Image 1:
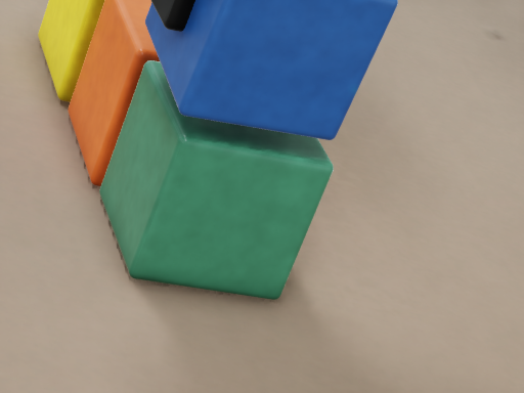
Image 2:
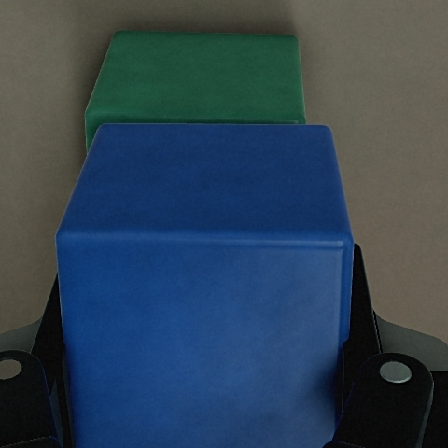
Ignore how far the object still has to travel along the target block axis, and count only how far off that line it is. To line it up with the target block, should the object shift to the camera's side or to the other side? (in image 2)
the other side

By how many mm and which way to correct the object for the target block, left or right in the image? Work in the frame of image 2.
5.1 mm left

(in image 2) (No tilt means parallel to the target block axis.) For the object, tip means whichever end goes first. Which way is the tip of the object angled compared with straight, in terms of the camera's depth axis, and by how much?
Away from the camera, 5°

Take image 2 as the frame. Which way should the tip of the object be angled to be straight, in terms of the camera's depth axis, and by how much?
Toward the camera, 5°
